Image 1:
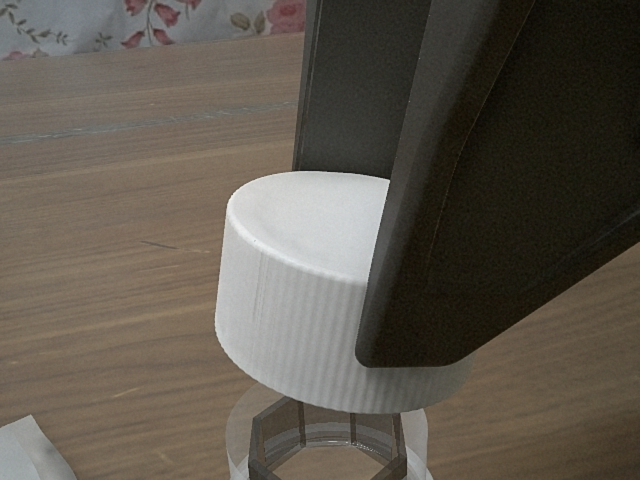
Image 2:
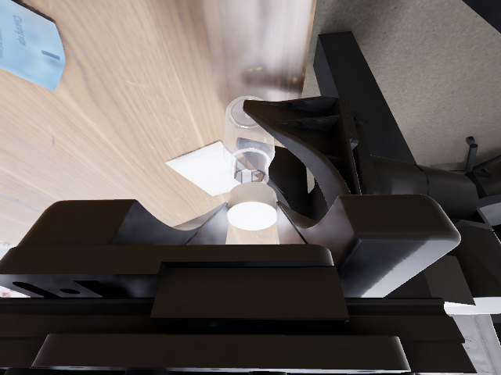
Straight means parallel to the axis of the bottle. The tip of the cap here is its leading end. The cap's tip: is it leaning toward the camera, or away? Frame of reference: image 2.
away

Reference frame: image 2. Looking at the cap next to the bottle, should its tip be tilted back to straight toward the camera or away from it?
Its tip should be tilted back toward the camera.

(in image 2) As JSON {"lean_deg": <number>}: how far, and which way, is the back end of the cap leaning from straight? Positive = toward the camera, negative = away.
{"lean_deg": 11}

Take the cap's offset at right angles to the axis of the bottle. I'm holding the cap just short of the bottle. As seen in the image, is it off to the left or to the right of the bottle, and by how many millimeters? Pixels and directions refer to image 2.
To the right, 2.2 mm

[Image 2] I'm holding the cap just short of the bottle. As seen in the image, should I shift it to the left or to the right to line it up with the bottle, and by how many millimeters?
To the left, 2.2 mm

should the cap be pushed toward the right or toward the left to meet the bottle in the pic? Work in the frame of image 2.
toward the left

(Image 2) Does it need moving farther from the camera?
Yes.

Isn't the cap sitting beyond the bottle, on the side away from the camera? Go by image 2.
No

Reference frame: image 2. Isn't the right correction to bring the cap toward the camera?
No
